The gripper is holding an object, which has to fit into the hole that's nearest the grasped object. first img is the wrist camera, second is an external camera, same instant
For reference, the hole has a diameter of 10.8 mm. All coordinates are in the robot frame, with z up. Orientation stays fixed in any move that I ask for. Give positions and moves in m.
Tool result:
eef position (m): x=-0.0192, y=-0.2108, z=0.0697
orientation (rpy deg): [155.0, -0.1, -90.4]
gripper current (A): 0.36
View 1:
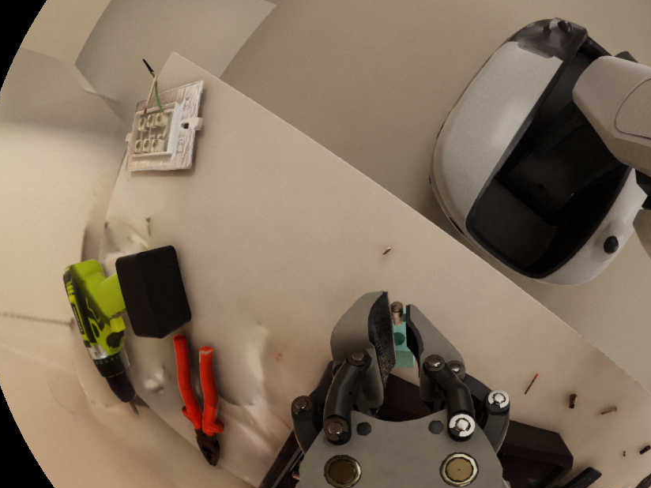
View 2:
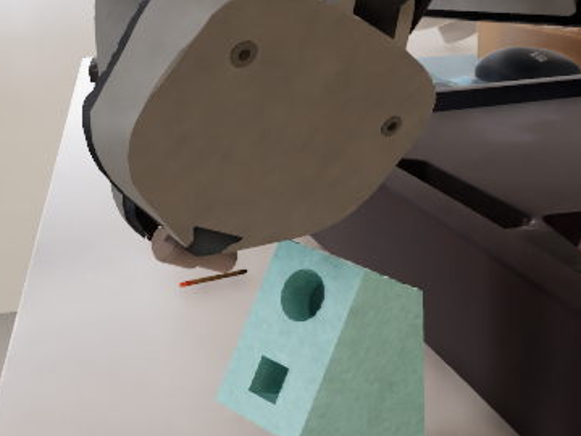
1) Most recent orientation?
[155.0, -0.1, -90.4]
